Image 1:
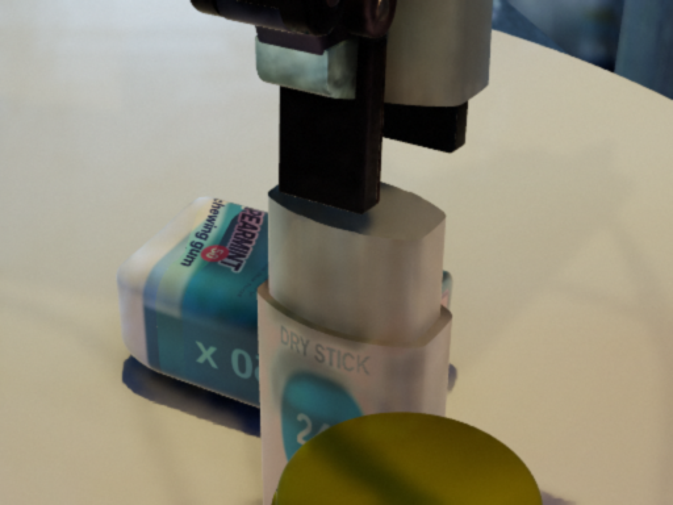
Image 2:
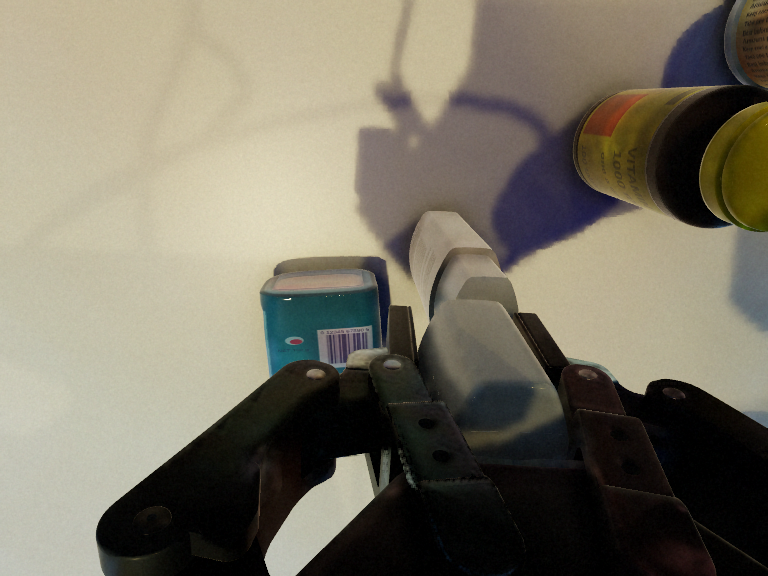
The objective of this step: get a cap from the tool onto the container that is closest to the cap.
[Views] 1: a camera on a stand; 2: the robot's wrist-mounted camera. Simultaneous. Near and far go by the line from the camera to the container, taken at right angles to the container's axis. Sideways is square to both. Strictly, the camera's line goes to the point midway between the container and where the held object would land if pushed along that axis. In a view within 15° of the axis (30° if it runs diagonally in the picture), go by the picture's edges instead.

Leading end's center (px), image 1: x=381, y=75
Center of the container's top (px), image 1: x=355, y=203
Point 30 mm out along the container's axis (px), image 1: x=358, y=75
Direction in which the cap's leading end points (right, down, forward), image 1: [0.00, 0.87, 0.49]
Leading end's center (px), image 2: x=463, y=370
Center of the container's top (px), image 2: x=482, y=331
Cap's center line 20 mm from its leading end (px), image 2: x=478, y=411
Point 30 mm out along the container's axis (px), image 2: x=506, y=376
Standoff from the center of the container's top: 25.9 mm
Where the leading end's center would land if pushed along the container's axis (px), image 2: x=448, y=333
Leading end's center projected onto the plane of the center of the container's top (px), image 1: x=378, y=182

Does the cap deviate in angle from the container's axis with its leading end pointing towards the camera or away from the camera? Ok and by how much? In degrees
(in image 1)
1 deg towards

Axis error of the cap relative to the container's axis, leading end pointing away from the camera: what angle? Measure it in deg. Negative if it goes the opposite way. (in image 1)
-1

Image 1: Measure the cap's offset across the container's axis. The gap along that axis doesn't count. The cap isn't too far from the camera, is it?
Yes, it is.

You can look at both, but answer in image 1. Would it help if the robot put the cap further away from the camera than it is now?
No

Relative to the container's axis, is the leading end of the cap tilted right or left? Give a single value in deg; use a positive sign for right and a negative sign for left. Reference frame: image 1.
1

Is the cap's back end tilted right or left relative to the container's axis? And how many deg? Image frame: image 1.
1 deg left
